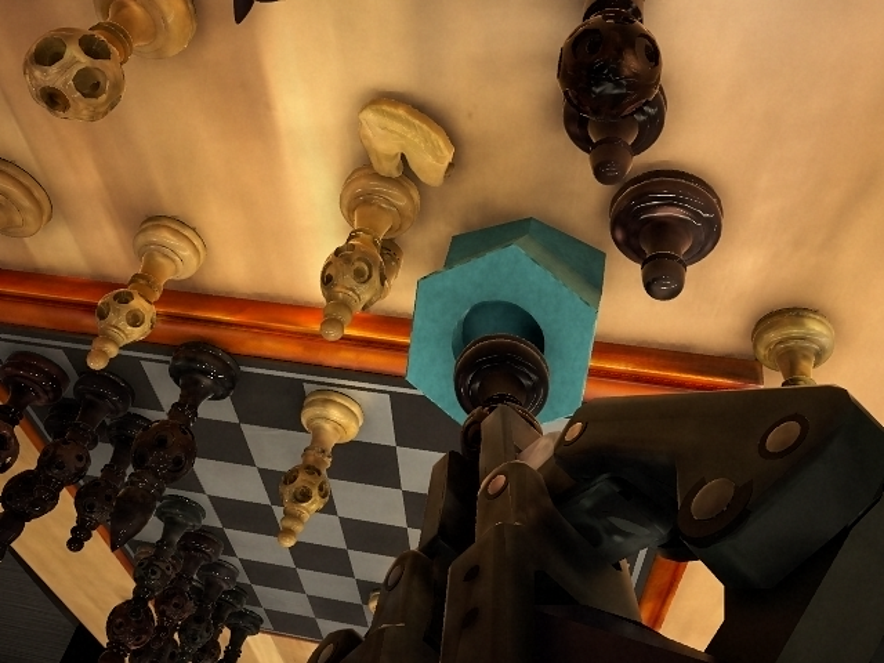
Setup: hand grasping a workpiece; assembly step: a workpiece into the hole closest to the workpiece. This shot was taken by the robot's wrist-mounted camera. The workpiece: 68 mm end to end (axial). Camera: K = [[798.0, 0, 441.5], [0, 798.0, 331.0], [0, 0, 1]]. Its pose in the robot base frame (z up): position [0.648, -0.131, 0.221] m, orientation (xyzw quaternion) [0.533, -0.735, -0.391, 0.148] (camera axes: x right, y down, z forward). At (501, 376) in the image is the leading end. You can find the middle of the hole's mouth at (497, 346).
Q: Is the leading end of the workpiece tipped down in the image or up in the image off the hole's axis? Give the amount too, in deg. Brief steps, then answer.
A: Leading end at (501, 376)
10 mm back along its center line: (501, 390)
If it were straight, that would be at (495, 385)
The difference has a component of 4.9 px down in the image
At about 3.4 px/mm, that's 4.9 / 3.4 = 1.4 mm
Its tail end leans asin(1.4 / 10) = 8° that way, so its leading end points up in the image
=> up, 8°

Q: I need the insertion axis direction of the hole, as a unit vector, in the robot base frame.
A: [-0.57, 0.17, -0.81]

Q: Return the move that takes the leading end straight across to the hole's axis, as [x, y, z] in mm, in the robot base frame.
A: [5.4, 2.4, -3.3]

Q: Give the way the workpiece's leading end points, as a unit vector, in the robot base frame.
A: [-0.40, 0.29, -0.87]

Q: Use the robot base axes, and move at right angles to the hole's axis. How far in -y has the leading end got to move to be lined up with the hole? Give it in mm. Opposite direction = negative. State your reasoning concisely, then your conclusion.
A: Move right ≈ -3.7 mm, along [-0.26, -0.96, -0.01]
Move down in the image ≈ -5.7 mm, along [-0.78, 0.20, 0.59]
y: -3.7 × -0.96 + -5.7 × 0.2 = 2.4 mm
=> -2.4

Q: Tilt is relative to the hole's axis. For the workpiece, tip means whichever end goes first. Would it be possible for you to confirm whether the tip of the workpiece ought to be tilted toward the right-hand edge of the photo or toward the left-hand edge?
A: It ought to be tilted toward the right-hand edge.

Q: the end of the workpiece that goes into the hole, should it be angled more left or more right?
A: right

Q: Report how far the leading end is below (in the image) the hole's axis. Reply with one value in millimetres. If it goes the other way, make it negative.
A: 5.7

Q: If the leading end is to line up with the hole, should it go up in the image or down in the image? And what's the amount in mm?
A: up, 5.7 mm
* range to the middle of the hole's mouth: 25.1 cm
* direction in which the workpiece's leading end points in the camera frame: [0.07, -0.34, 0.94]
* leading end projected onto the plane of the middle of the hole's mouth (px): (509, 364)
